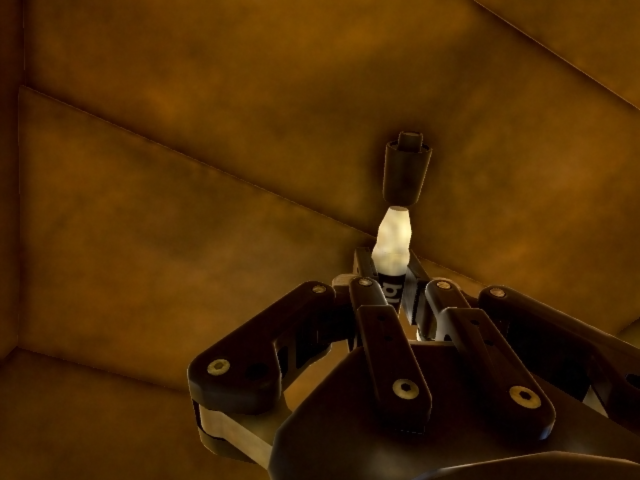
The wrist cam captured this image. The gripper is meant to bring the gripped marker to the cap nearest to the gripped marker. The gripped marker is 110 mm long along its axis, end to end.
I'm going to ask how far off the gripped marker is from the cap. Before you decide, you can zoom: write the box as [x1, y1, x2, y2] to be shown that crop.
[320, 170, 450, 300]
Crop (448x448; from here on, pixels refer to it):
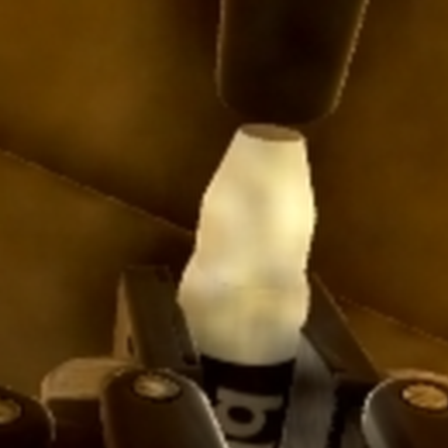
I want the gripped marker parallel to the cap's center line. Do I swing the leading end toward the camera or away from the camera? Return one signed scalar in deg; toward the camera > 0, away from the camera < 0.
11
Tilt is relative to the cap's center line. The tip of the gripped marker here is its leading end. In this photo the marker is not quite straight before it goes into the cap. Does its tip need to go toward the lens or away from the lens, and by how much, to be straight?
Toward the lens, 11°
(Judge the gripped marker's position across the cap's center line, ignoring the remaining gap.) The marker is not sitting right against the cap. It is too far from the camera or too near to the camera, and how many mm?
Too near to the camera, by 3.4 mm.
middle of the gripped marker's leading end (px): [271, 132]
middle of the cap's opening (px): [275, 95]
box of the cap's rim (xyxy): [217, 72, 334, 121]
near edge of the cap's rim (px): [271, 119]
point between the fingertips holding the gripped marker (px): [210, 326]
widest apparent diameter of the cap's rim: 118 px
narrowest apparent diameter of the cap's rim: 47 px
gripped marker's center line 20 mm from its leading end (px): [246, 277]
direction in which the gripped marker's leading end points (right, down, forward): [0.08, -0.93, -0.37]
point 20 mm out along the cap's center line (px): [251, 229]
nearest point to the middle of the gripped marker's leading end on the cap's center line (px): [271, 121]
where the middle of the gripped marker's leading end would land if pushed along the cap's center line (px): [275, 107]
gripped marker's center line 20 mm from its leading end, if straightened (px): [247, 264]
